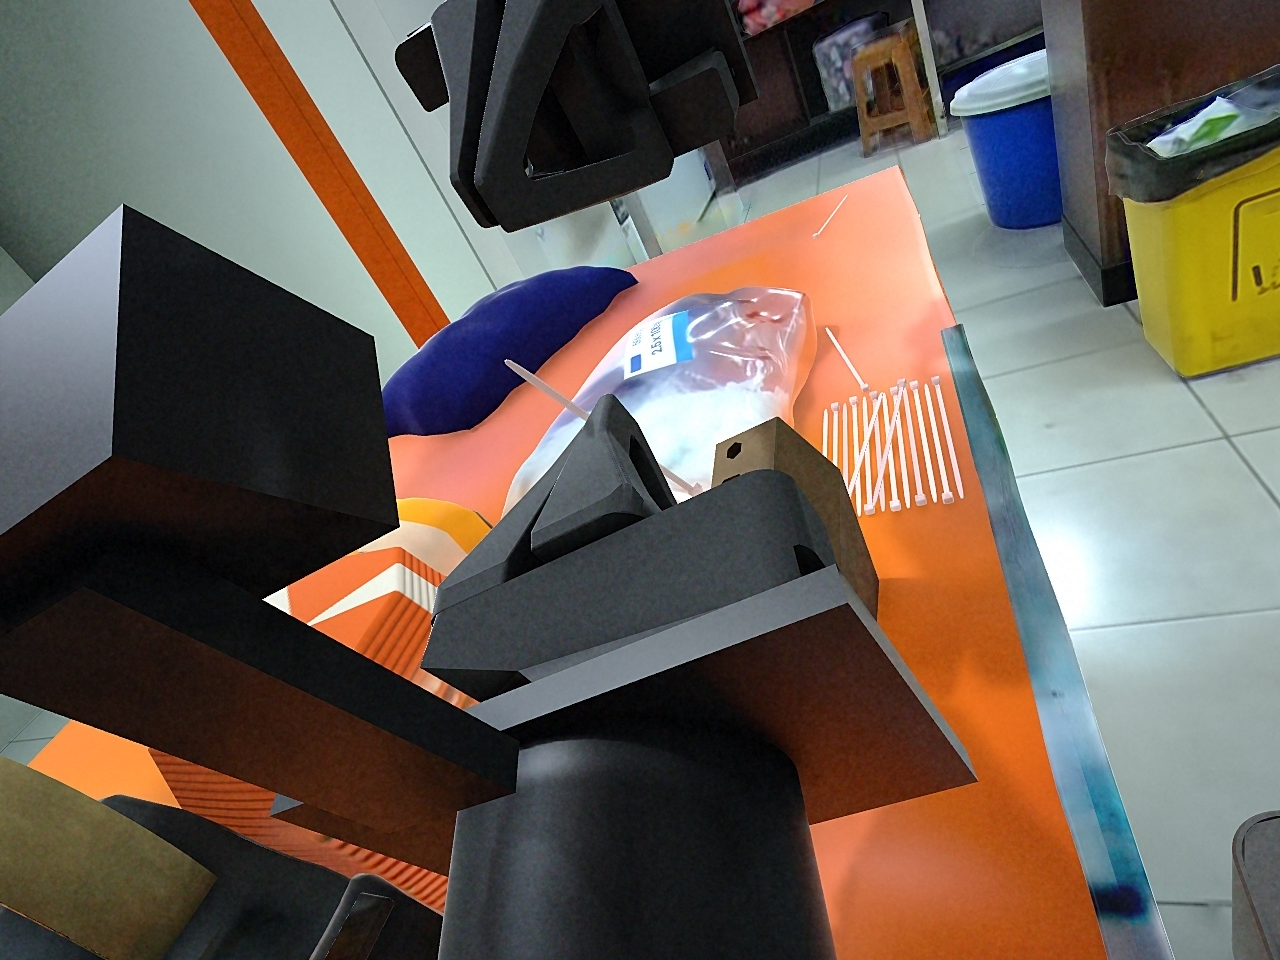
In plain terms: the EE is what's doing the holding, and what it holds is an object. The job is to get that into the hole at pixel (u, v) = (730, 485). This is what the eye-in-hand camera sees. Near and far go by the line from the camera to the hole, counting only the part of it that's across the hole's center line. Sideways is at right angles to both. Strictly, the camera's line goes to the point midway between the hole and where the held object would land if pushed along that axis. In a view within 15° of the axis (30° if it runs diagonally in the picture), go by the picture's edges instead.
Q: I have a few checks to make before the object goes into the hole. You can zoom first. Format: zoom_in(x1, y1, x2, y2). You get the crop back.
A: zoom_in(610, 410, 760, 560)
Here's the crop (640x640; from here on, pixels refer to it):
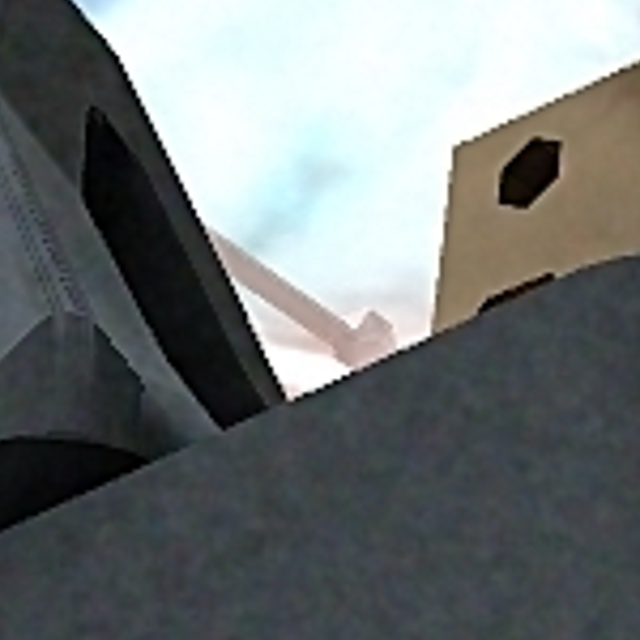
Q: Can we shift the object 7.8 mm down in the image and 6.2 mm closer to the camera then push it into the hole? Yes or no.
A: No. That move goes the wrong way. Swing the object's tail end 24° farther from the camera, pivoting on its leading end. Turn it 10° clockwise, as seen from its tail end. Shift the object 7.8 mm up in the image and 6.2 mm closer to the camera. Then slide it straight in.
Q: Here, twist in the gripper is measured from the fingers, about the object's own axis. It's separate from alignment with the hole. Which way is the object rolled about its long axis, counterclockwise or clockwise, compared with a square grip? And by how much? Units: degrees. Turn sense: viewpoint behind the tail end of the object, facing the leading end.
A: Unclear from this view: probably between 14° clockwise and 17° counterclockwise. A closer look or another angle would help.
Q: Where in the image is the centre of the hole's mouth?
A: (514, 323)
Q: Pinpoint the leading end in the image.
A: (373, 348)
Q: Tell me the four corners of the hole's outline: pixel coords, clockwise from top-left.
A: (478, 301), (559, 268), (552, 346), (470, 378)
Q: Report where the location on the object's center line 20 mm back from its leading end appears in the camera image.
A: (257, 266)
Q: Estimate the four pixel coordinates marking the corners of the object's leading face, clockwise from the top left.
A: (345, 339), (393, 321), (402, 358), (354, 376)
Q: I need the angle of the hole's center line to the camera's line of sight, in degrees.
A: 53°
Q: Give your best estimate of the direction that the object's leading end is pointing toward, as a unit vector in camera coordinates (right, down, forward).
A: [0.48, 0.31, 0.82]
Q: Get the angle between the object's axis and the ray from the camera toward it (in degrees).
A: 30°
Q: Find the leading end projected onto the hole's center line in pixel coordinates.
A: (473, 293)
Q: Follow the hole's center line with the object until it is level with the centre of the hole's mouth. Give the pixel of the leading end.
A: (414, 377)
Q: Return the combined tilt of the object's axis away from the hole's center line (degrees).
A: 24°
